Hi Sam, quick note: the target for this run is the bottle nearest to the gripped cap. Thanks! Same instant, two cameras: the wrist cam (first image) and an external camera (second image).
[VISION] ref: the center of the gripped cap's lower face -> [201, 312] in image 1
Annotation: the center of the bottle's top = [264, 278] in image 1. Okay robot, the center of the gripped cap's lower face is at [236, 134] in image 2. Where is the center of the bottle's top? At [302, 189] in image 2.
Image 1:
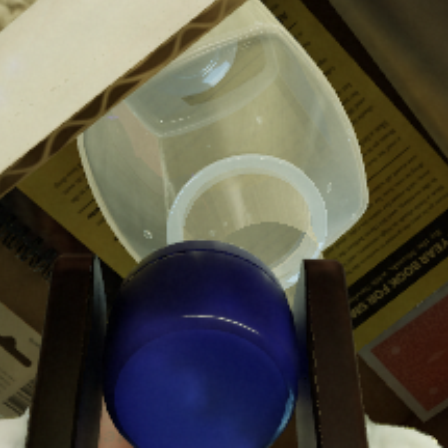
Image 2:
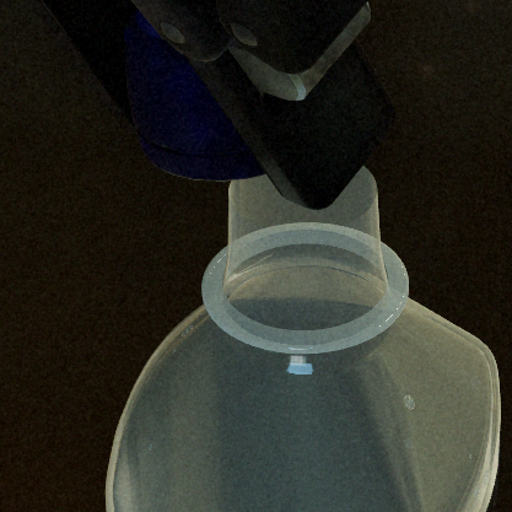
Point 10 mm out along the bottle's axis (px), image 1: [274, 310]
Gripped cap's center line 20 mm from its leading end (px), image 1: [200, 391]
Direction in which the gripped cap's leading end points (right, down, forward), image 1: [0.01, -0.35, 0.94]
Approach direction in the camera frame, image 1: [-0.10, -0.34, 0.94]
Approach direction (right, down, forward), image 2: [0.02, 0.85, 0.53]
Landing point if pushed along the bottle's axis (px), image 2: [237, 166]
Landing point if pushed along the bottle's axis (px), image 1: [198, 293]

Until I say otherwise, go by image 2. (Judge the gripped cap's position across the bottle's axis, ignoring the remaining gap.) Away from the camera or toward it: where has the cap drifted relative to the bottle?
Away from it

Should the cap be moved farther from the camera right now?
No
